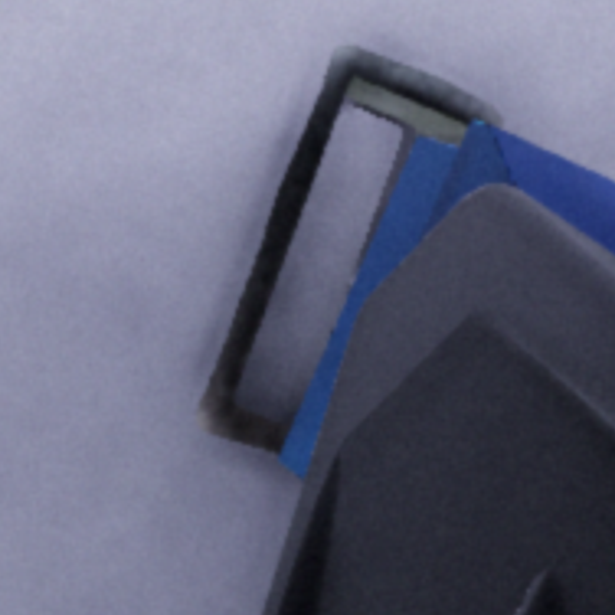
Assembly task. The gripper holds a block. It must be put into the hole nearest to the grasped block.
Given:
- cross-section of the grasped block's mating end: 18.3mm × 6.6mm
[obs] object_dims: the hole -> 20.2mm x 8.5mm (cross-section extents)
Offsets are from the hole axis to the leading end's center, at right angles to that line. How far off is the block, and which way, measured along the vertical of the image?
3 mm toward the bottom

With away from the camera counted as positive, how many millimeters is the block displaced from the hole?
-3 mm

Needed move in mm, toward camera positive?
-3 mm

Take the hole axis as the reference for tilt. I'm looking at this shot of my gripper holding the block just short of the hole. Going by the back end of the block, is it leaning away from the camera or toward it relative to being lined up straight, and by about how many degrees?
Toward the camera, 3°

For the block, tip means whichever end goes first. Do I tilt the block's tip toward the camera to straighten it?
Yes.

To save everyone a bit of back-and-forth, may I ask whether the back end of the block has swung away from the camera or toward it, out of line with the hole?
Toward

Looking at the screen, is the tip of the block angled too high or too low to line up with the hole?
Too high

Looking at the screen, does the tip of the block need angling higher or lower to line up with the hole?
Lower
